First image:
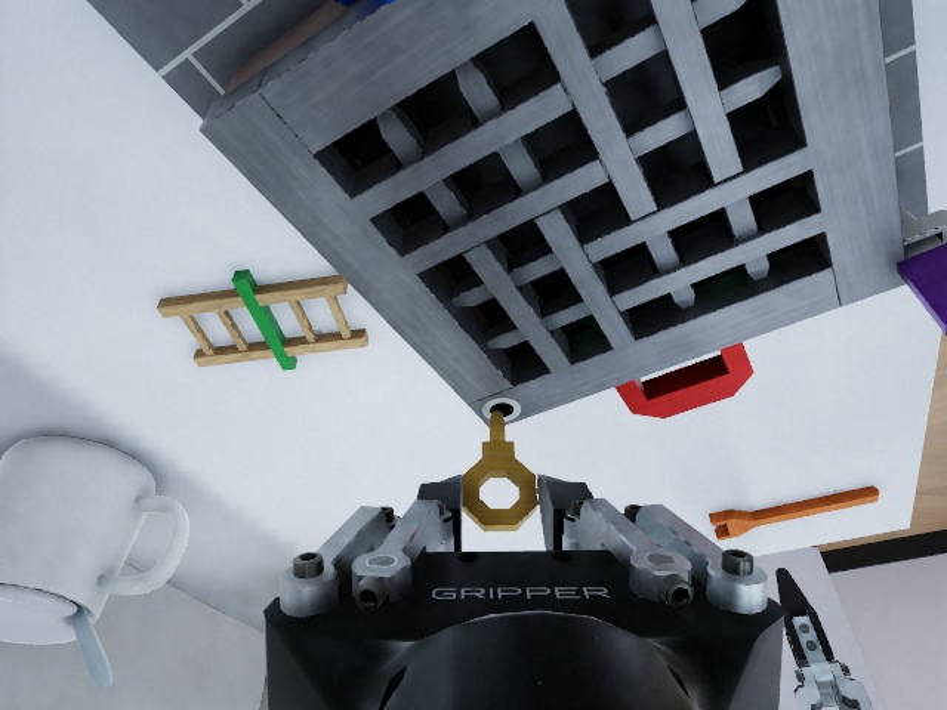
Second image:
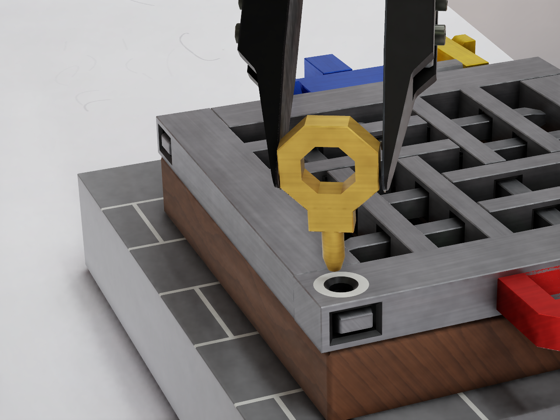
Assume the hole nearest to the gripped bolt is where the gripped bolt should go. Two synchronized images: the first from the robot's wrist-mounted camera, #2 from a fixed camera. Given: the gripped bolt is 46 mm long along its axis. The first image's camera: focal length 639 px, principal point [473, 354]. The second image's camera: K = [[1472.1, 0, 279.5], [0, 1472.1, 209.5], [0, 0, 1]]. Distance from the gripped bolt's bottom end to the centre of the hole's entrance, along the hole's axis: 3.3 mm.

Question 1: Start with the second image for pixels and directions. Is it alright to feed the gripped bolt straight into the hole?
Not yet. Swing the gripped bolt's tail end 8° away from the camera, pivoting on its leading end. Shift the gripped bolt 1.8 mm right and 3.0 mm toward the camera. Then guide it straight in.
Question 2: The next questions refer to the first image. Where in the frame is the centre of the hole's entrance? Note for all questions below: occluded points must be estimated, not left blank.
[501, 410]
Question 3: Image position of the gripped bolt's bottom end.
[496, 412]
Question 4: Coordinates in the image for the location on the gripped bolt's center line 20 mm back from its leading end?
[498, 460]
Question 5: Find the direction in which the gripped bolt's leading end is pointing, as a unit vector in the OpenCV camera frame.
[-0.01, -0.82, 0.57]
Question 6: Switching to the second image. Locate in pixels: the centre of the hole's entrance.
[341, 284]
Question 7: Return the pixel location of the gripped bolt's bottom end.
[334, 268]
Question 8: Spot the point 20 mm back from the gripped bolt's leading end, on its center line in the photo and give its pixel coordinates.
[331, 205]
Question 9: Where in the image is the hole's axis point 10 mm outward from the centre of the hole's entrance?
[340, 251]
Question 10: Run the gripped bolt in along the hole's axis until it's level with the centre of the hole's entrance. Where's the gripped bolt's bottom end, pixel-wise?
[334, 279]
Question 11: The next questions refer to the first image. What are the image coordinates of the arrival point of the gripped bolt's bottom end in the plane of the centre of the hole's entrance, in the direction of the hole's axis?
[496, 405]
